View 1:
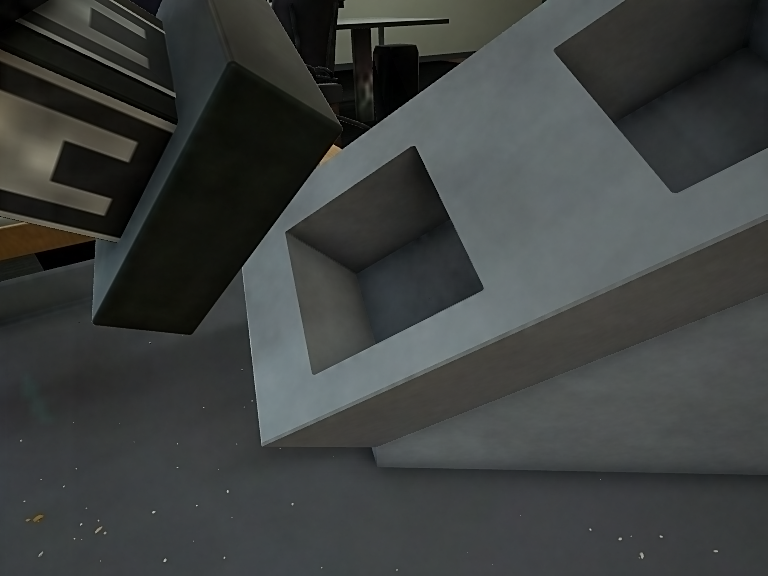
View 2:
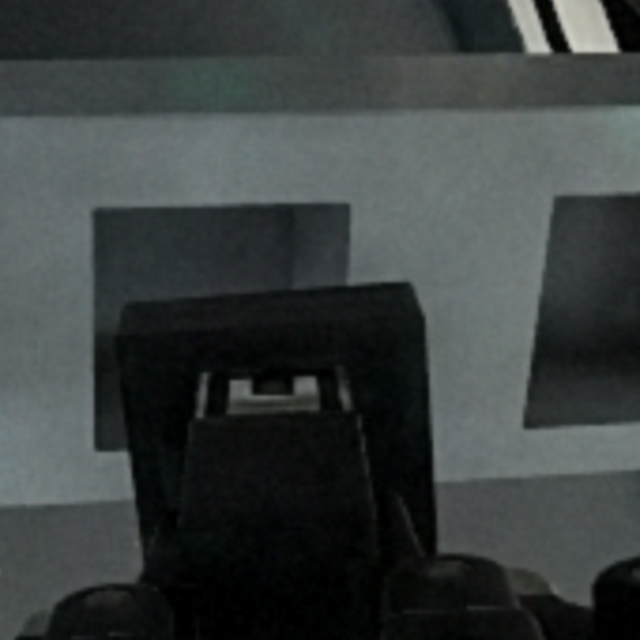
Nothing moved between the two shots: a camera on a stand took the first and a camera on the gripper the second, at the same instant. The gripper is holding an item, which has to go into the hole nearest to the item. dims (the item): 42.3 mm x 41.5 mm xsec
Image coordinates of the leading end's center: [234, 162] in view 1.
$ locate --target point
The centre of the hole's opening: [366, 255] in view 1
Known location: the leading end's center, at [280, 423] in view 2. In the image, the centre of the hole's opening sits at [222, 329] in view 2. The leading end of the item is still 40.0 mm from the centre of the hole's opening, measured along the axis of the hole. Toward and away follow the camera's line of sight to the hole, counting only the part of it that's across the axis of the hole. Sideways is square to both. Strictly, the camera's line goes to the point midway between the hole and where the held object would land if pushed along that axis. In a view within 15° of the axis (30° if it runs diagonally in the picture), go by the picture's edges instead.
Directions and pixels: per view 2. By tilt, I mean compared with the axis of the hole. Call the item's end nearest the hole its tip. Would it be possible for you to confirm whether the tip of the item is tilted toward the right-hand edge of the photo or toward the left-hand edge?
It is tilted toward the right-hand edge.
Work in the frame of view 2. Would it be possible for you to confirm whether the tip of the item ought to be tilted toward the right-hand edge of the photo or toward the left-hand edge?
It ought to be tilted toward the left-hand edge.
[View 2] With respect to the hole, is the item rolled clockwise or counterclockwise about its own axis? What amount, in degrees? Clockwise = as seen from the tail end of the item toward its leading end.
7 degrees counterclockwise
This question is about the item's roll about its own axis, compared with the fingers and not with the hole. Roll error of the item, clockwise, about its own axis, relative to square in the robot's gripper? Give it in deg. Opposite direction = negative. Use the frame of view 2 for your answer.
1
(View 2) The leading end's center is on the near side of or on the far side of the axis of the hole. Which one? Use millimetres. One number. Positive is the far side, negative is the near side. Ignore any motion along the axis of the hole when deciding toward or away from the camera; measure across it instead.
0
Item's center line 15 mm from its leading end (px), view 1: [133, 120]
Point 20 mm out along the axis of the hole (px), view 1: [312, 218]
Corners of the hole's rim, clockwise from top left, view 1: [284, 232], [417, 141], [483, 290], [311, 376]
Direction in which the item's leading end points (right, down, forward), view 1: [0.69, 0.18, 0.70]
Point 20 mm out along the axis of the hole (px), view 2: [247, 373]
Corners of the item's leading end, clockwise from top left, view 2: [121, 301], [421, 277], [429, 538], [152, 553]
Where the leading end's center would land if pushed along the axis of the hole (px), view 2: [223, 328]
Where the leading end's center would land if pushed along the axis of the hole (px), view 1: [366, 253]
